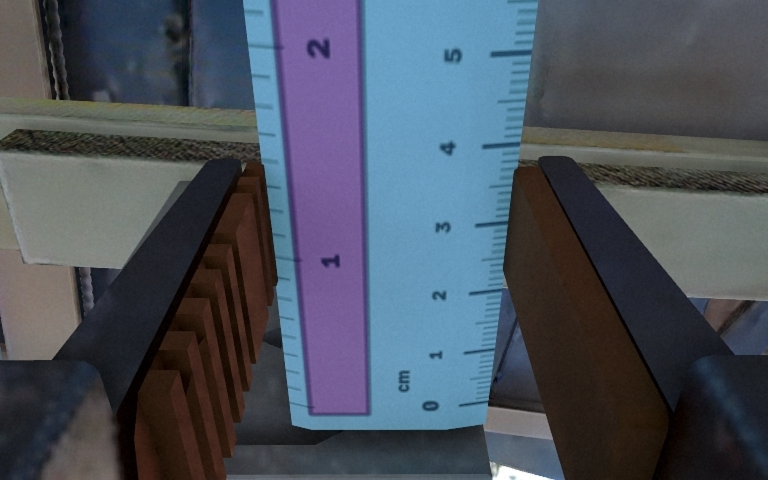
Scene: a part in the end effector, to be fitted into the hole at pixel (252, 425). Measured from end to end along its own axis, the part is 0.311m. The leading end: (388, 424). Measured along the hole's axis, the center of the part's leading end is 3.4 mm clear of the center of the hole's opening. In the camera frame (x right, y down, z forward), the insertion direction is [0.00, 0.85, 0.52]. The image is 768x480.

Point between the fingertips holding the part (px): (389, 217)
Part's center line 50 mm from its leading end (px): (390, 100)
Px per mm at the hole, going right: 6.5
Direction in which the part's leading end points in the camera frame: [0.00, 0.85, 0.52]
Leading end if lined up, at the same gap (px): (249, 409)
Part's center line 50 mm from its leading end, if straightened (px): (388, 99)
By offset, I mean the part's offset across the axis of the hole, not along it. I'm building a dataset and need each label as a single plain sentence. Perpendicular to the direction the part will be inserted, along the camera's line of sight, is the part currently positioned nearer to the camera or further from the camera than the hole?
It is positioned nearer to the camera.
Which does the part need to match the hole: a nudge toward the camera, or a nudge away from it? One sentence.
It needs a nudge away from the camera.
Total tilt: 0°
